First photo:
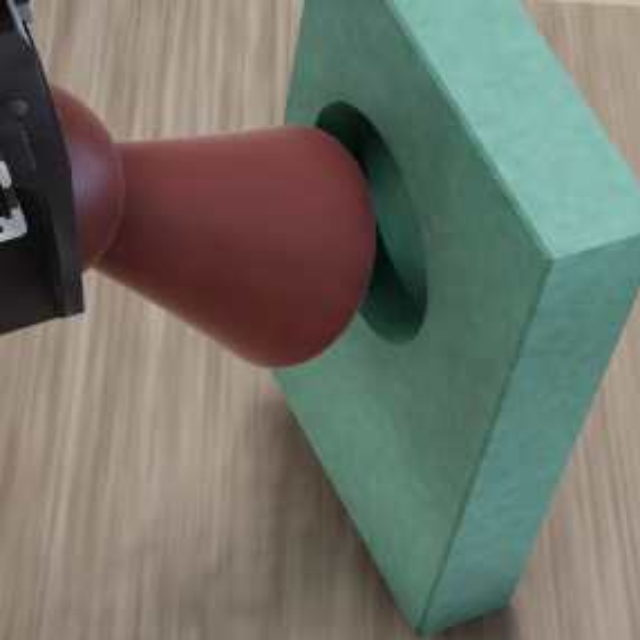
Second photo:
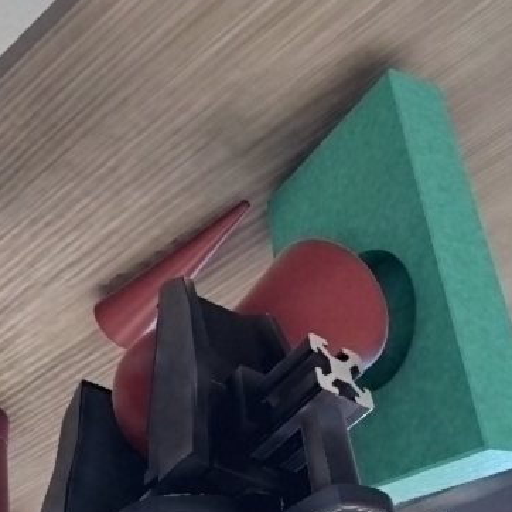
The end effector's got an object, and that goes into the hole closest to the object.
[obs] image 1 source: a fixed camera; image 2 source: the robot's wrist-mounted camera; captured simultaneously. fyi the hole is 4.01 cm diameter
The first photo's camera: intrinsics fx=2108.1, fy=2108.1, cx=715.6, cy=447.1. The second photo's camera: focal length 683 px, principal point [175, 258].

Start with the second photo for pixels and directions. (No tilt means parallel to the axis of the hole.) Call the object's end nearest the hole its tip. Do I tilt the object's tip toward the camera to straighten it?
Yes.
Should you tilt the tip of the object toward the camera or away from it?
toward
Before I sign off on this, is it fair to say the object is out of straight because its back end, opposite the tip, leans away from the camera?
No
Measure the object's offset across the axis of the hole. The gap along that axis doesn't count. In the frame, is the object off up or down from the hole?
up
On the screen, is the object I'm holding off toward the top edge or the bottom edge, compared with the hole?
top
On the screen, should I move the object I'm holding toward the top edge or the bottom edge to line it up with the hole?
bottom
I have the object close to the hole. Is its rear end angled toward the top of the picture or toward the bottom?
Bottom
